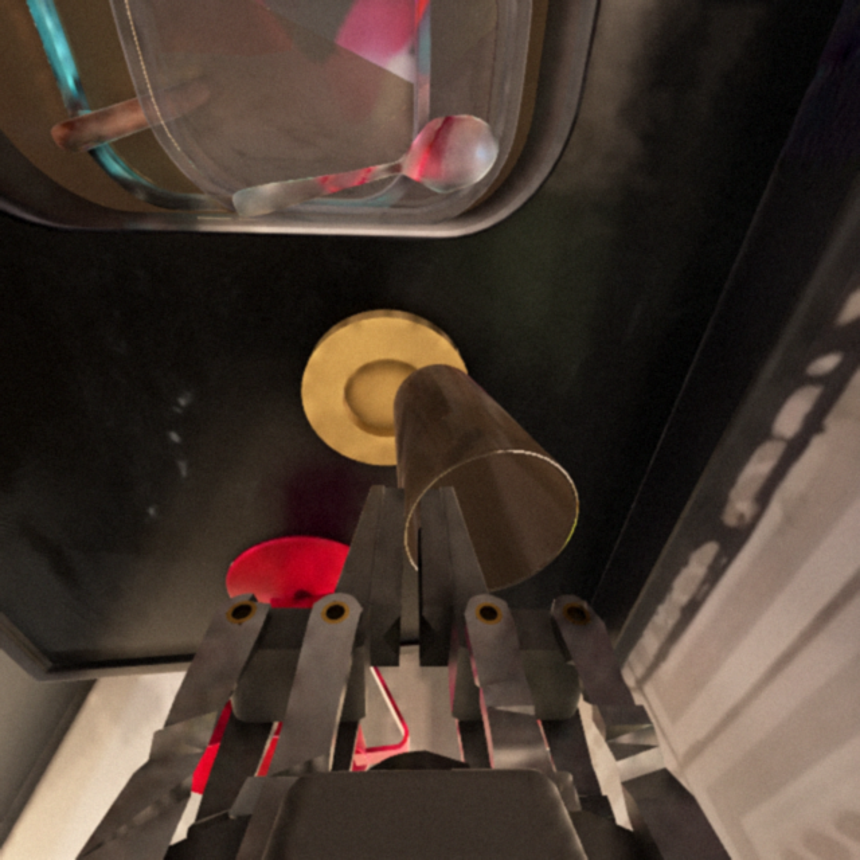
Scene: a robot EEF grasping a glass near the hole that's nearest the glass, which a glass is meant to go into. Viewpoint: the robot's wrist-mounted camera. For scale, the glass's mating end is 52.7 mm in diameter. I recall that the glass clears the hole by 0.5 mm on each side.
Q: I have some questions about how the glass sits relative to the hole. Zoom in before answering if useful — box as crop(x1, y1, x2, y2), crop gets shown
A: crop(310, 330, 640, 660)
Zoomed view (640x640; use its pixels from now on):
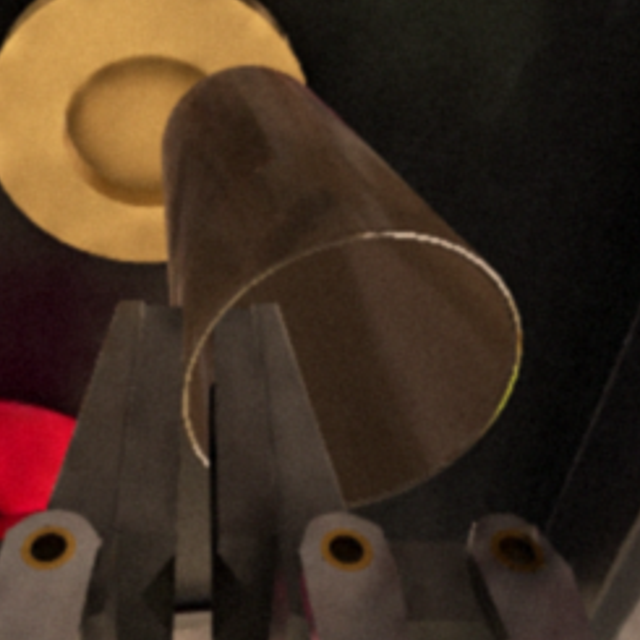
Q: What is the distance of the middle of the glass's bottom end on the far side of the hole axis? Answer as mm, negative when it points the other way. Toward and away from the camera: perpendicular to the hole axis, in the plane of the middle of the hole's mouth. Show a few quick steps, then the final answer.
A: Leading end at x=244, y=143, hole at x=150, y=135
Gap along the axis ≈ 4.8 mm
Pushed straight in, it lands at x=242, y=135
Its miss has a component of 9.9 px further from the camera
Scale that way ≈ 2.81 px/mm
Offset = 9.9 / 2.81 = 3.5 mm
Answer: 3.5
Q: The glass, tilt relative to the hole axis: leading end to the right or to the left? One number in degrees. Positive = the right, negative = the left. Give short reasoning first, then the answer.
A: Leading end at x=244, y=143
50 mm back along its center line: x=280, y=222
If it were straight, that would be at x=264, y=241
The difference has a component of 16.6 px to the right
At about 3.94 px/mm, that's 16.6 / 3.94 = 4.2 mm
Its back end leans asin(4.2 / 50) = 5° that way, so its leading end points to the left
Answer: -5
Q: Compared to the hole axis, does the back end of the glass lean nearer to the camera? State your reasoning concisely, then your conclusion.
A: Leading end at x=244, y=143
50 mm back along its center line: x=280, y=222
If it were straight, that would be at x=264, y=241
The difference has a component of 16.4 px nearer to the camera
At about 3.16 px/mm, that's 16.4 / 3.16 = 5.2 mm
Its back end leans asin(5.2 / 50) = 6° that way, so its leading end points further from the camera
Answer: yes
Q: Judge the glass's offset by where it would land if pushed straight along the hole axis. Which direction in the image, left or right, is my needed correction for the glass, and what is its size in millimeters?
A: Left, 28.3 mm
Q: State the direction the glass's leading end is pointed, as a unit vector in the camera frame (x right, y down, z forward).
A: [-0.17, -0.45, 0.88]
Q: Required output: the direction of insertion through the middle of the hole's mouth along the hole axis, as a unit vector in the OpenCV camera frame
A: [-0.09, -0.55, 0.83]
